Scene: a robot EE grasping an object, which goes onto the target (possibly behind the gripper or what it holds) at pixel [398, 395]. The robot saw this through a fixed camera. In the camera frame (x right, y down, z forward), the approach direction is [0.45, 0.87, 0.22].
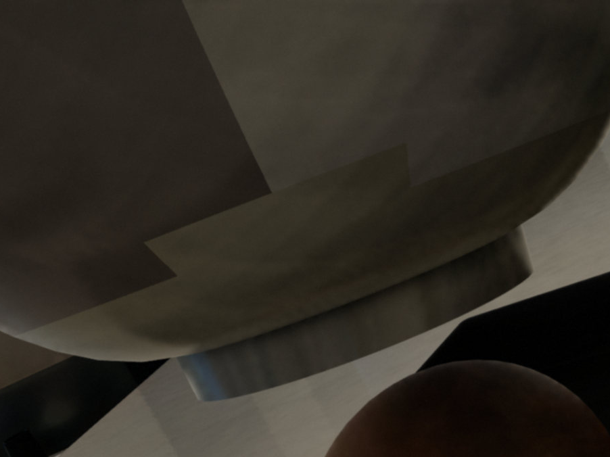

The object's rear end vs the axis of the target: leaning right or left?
right
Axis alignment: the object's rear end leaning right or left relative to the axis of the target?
right
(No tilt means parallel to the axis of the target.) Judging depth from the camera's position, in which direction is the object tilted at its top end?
Away from the camera's position
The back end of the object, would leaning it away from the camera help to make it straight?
No
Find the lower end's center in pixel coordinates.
(365, 329)
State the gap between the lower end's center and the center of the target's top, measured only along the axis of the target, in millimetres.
9.8
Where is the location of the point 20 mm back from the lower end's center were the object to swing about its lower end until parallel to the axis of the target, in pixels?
(291, 188)
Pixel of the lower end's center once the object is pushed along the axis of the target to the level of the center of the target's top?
(400, 395)
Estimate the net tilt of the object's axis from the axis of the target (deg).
8
